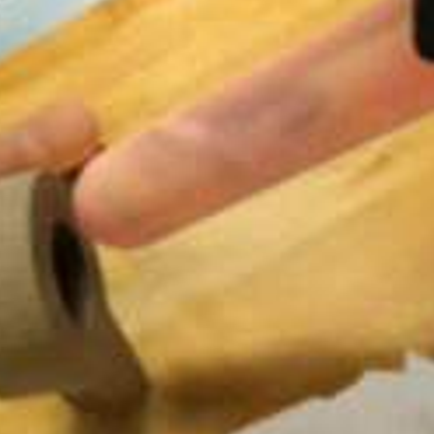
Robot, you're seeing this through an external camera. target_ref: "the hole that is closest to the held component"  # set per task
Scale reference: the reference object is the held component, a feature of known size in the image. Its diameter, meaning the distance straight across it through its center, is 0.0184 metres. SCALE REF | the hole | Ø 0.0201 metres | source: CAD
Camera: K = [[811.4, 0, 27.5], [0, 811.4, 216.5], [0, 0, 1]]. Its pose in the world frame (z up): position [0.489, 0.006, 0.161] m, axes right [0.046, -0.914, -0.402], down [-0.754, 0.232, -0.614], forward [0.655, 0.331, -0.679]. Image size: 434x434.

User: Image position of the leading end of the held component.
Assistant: (82, 220)

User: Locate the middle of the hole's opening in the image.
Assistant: (73, 274)

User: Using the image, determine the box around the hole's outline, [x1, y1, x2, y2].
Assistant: [51, 219, 93, 331]

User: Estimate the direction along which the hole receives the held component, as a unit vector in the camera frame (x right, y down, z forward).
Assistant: [-0.91, 0.23, 0.33]

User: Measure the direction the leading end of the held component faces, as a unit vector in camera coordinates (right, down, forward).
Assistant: [-0.77, 0.41, 0.48]

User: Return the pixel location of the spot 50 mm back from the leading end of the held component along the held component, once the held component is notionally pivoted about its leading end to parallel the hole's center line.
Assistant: (367, 150)

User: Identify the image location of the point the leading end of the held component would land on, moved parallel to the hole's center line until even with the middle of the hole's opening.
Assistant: (73, 223)

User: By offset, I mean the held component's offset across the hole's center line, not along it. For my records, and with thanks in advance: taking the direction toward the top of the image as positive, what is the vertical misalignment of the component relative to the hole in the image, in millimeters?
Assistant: +9.1 mm

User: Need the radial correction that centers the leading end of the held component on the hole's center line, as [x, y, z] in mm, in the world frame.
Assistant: [-11.8, 0.0, -0.3]

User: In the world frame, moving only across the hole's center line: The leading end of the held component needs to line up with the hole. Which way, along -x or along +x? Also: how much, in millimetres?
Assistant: -x, 11.8 mm

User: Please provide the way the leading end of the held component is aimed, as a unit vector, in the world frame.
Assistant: [-0.03, 0.96, -0.27]

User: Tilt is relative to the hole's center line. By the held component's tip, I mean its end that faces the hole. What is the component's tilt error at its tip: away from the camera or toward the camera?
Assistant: The tip is off by 11° away from the camera.

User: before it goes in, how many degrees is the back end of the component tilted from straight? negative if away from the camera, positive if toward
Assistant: +11°

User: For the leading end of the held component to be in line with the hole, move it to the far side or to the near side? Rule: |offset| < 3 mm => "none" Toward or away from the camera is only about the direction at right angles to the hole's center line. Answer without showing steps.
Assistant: near side

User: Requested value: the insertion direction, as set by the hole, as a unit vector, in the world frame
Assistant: [0.00, 1.00, 0.00]
